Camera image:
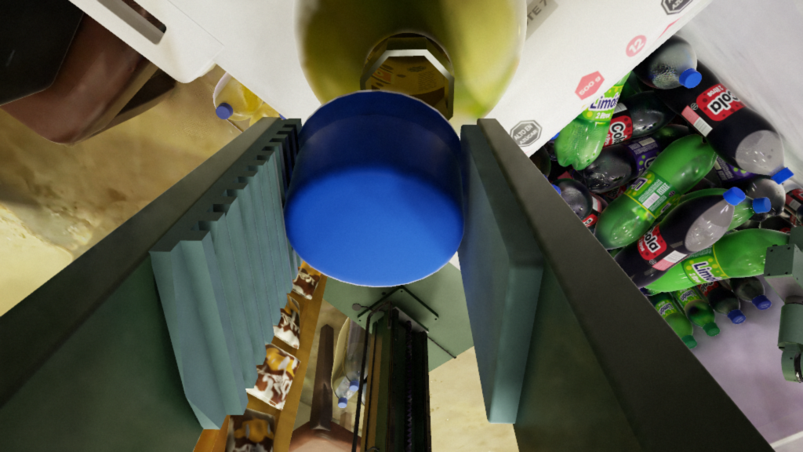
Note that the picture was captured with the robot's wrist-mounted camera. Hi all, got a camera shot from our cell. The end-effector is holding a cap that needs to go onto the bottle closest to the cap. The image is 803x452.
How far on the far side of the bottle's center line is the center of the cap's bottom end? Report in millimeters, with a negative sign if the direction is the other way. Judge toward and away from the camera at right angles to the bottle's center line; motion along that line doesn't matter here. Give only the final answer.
+1.9
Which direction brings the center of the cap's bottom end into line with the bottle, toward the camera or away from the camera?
Toward
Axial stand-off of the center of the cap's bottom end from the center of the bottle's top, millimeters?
35.7 mm
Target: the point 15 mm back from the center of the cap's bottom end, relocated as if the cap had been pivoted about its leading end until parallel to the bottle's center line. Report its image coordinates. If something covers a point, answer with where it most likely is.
(373, 205)
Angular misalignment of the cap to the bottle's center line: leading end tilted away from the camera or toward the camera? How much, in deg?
Toward, 13°
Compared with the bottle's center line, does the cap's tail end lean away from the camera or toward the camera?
Away
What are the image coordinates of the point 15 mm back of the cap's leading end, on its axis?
(374, 222)
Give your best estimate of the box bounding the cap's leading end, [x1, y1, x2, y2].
[295, 90, 463, 222]
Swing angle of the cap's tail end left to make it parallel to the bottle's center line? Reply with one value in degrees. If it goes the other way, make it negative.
+1
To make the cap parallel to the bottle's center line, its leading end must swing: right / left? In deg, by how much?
Right, 1°
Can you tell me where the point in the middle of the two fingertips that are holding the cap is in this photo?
(379, 180)
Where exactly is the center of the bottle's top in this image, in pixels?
(406, 98)
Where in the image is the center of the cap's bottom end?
(379, 165)
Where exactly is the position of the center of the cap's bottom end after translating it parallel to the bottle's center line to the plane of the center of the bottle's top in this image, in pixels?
(387, 104)
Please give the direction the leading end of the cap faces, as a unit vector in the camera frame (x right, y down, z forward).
[0.02, -0.73, 0.69]
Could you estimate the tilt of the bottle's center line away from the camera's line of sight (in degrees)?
18°
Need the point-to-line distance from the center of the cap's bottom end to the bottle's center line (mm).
4.9 mm
